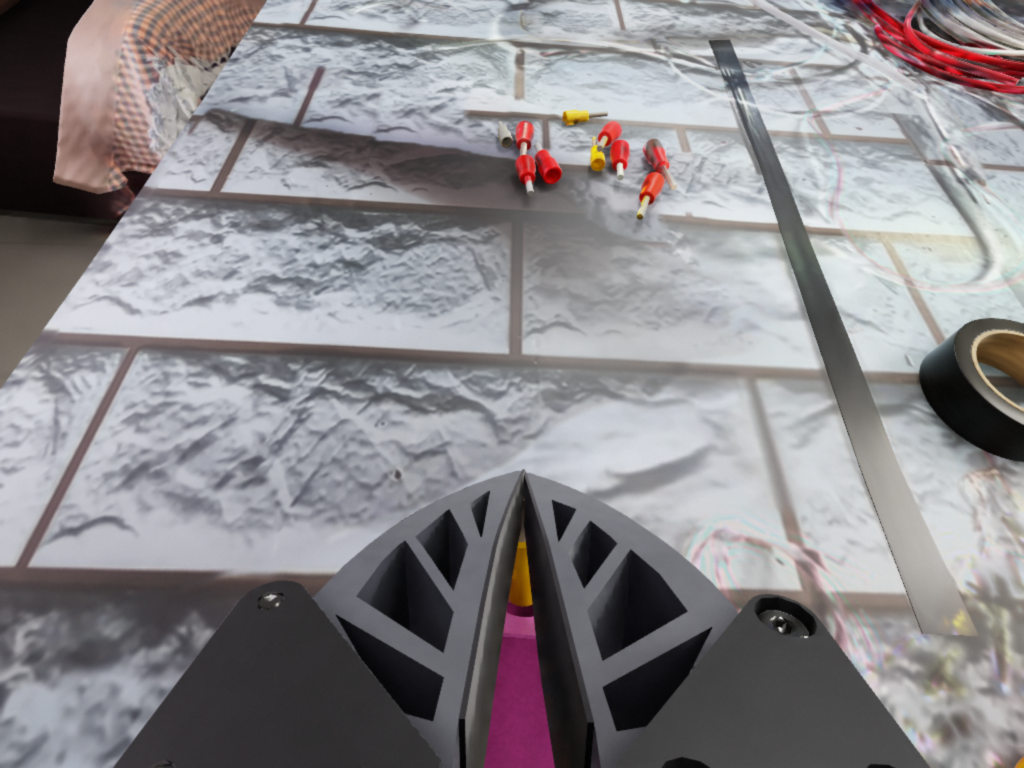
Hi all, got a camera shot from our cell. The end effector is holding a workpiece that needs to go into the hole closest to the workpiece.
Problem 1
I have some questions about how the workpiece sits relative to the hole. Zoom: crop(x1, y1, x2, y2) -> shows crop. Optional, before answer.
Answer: crop(440, 450, 640, 650)
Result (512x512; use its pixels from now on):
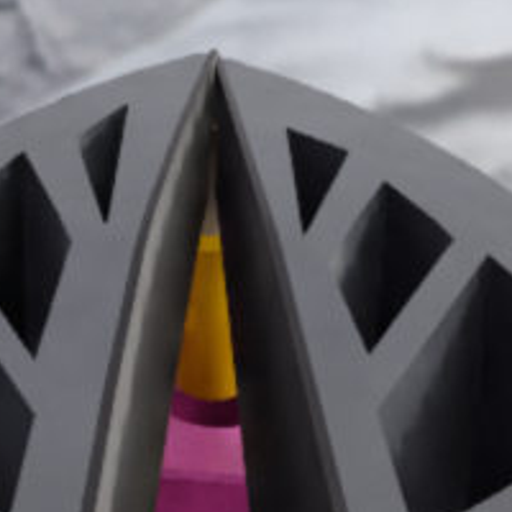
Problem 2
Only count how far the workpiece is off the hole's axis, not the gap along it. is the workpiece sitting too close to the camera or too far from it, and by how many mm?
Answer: too far from the camera, 1.9 mm
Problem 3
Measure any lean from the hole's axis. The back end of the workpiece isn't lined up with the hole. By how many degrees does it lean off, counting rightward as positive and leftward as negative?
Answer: -7°
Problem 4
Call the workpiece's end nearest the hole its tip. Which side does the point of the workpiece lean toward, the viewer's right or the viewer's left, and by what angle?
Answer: The viewer's right, 7°
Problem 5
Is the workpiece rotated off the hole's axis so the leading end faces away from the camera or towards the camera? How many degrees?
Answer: Away, 22 degrees
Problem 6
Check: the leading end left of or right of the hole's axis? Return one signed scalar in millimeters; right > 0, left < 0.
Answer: 0.3
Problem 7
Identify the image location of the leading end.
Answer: [213, 372]
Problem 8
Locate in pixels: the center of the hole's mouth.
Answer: [206, 408]
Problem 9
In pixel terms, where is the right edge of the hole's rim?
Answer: [254, 415]
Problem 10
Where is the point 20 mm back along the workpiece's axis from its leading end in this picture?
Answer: [209, 188]
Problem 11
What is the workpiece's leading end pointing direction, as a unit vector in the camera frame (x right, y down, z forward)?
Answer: [0.03, 0.95, 0.31]
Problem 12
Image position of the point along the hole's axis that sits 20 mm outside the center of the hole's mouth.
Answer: [231, 190]
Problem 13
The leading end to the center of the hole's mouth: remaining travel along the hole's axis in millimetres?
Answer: 2.7 mm
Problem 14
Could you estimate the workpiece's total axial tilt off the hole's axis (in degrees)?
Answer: 23 degrees
